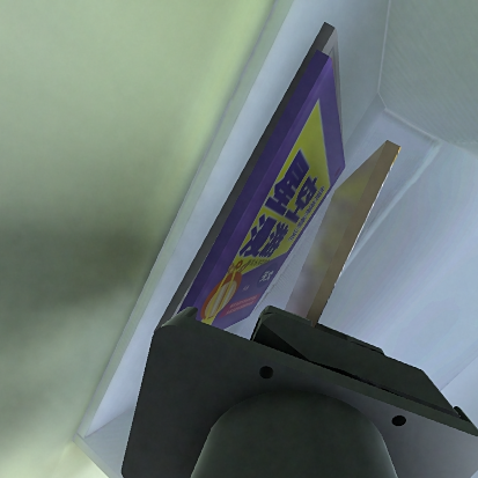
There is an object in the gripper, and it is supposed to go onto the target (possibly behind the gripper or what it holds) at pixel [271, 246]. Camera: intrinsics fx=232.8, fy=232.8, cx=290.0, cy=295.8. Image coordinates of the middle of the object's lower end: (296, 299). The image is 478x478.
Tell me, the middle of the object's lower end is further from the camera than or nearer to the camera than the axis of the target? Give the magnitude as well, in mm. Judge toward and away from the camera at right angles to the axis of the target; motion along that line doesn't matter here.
Unclear from this view: somewhere between 5.0 mm nearer and 9.0 mm further. A closer look or another angle would help.
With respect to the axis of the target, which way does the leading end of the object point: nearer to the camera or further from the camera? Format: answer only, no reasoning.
Nearer
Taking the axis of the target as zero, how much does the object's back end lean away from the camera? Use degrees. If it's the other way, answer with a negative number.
14
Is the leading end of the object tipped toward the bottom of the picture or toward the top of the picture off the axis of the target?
Down
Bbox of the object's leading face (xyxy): [238, 139, 387, 465]
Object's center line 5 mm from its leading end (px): (301, 301)
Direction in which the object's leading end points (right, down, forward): [-0.93, -0.37, -0.08]
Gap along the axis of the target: 47.3 mm
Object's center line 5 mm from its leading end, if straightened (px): (301, 302)
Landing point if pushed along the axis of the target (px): (254, 268)
